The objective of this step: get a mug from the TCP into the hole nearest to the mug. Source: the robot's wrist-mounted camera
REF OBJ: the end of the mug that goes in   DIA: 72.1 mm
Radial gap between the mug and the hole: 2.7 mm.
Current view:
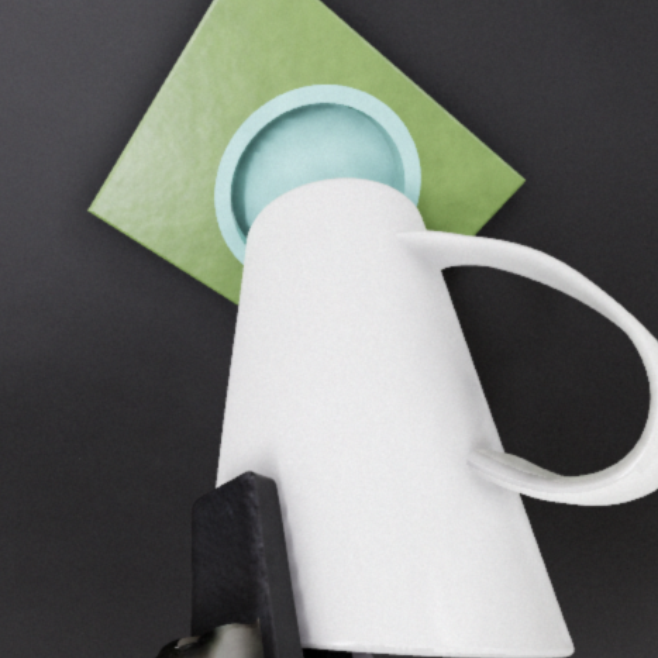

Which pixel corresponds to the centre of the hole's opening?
(317, 196)
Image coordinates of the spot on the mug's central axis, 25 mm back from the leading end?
(337, 290)
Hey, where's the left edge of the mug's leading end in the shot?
(247, 237)
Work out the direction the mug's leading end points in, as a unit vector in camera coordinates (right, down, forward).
[0.04, -0.80, 0.60]
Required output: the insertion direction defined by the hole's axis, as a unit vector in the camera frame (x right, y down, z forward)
[-0.02, -0.37, 0.93]
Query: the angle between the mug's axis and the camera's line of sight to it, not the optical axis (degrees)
50 degrees
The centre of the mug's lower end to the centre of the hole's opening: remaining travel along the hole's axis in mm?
18.3 mm
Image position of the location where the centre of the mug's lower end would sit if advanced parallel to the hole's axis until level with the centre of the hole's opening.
(323, 227)
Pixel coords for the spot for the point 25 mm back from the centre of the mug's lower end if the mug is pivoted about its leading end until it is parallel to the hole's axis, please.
(345, 261)
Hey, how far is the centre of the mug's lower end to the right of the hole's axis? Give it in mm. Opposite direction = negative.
3.6
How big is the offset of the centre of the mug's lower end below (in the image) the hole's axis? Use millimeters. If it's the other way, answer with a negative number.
14.1
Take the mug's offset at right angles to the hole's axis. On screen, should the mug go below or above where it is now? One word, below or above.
above
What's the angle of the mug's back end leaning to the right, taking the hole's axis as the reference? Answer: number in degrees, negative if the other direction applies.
-3
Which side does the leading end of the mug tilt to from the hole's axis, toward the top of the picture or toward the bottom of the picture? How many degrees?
Up, 31 degrees
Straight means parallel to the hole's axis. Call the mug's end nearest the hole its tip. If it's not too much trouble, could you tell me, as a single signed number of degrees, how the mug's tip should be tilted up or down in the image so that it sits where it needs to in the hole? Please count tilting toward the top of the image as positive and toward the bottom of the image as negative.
-31°
